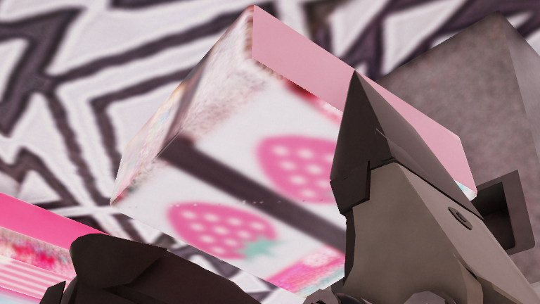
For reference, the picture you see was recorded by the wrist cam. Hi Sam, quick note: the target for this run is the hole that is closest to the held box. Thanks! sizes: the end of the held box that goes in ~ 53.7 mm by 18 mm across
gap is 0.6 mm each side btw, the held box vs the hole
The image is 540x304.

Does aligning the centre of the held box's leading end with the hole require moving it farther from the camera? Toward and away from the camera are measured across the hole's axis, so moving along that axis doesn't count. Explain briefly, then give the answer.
Leading end at [380, 224], hole at [417, 245]
Gap along the axis ≈ 26.8 mm
Pushed straight in, it lands at [441, 261]
Its miss has a component of 28.5 px closer to the camera
Scale that way ≈ 2.94 px/mm
Offset = 28.5 / 2.94 = 9.7 mm
So: yes

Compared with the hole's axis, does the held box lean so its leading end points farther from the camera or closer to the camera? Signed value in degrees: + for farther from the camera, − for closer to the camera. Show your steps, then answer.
Leading end at [380, 224]
50 mm back along its center line: [219, 119]
If it were straight, that would be at [226, 130]
The difference has a component of 12.6 px farther from the camera
At about 2.32 px/mm, that's 12.6 / 2.32 = 5.4 mm
Its tail end leans asin(5.4 / 50) = 6° that way, so its leading end points closer to the camera
So: -6

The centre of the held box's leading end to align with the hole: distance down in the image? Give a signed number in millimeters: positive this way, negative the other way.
-0.3

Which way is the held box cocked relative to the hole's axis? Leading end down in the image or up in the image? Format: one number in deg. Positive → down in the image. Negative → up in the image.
+1

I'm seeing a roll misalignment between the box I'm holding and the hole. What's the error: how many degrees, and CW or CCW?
9° CCW

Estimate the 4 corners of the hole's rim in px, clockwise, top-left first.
[341, 245], [502, 181], [516, 246], [343, 302]

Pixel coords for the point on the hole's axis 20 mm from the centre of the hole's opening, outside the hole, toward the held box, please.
[373, 218]

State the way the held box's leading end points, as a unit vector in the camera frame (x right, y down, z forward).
[0.75, 0.49, 0.45]
